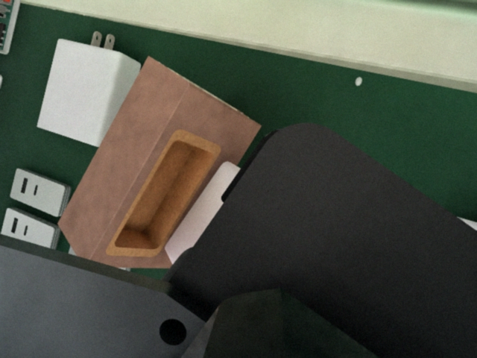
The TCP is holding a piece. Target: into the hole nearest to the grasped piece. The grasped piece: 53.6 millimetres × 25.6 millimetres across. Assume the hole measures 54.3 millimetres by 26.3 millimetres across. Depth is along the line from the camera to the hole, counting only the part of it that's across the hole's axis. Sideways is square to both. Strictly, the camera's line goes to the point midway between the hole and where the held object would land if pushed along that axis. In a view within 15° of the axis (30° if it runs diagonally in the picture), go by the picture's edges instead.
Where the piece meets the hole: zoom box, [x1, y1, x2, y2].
[70, 60, 310, 300]
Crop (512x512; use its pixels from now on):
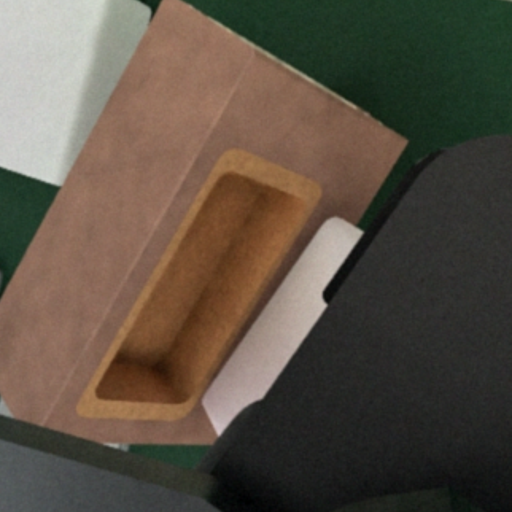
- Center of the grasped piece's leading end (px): (304, 329)
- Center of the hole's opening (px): (203, 297)
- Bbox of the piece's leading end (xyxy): [196, 211, 406, 432]
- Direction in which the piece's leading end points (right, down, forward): [-0.45, -0.44, 0.78]
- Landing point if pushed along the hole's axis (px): (290, 316)
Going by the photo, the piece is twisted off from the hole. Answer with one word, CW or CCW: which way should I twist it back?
CCW
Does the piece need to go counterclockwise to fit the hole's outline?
Yes
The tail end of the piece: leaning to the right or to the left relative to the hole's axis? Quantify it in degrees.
6° left
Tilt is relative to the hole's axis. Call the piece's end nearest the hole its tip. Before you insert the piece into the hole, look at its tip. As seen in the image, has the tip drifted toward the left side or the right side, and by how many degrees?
The right side, 6 degrees
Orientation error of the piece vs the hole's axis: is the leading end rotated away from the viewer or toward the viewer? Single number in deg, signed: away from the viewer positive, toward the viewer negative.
+15
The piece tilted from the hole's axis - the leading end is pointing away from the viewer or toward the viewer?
Away
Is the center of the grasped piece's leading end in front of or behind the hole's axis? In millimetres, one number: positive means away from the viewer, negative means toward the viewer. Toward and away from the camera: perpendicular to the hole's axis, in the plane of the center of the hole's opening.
+27
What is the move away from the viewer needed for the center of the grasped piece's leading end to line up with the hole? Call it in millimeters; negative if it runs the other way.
-27
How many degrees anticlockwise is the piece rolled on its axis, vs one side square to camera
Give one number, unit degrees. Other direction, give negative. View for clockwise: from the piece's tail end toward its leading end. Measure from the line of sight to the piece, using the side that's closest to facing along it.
+22
